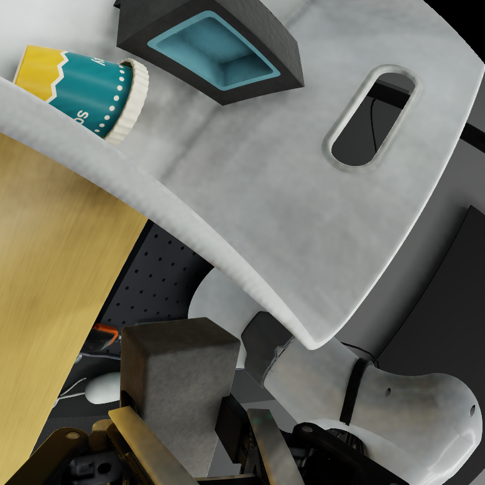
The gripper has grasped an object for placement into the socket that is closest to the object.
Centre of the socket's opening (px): (217, 56)
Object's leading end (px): (181, 332)
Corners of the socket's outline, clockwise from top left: (153, 45), (210, 15), (275, 72), (221, 87)
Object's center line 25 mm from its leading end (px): (176, 377)
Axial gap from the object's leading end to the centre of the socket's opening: 143.3 mm
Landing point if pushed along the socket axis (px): (193, 61)
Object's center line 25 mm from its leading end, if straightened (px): (176, 383)

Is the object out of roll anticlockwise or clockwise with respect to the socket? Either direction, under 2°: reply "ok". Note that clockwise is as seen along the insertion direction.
Anticlockwise

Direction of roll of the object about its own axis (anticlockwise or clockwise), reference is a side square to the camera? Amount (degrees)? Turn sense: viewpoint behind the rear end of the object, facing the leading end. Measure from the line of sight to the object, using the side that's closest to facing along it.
32° clockwise

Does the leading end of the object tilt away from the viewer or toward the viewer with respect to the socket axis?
Toward

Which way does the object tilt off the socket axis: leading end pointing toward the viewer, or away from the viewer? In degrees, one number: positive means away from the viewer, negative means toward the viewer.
-14

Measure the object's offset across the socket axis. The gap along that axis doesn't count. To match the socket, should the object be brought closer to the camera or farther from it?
Closer

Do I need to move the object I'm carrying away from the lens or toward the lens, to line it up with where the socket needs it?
I need to move it toward the lens.
